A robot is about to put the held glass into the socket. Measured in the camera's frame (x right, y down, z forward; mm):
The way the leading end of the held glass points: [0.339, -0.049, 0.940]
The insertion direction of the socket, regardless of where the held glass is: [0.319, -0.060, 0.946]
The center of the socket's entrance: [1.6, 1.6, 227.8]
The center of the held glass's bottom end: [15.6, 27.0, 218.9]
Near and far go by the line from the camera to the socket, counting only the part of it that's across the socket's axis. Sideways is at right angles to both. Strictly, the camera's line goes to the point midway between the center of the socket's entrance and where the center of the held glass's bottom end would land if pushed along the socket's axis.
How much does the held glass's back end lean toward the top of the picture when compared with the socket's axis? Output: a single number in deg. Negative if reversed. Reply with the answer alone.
1.0
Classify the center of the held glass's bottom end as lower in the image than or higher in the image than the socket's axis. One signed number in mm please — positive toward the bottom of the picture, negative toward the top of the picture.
29.4
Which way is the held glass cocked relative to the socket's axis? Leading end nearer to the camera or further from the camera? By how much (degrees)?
nearer, 0.9°
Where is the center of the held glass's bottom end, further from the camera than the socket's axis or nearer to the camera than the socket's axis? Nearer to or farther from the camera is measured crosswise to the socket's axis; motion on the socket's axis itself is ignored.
nearer
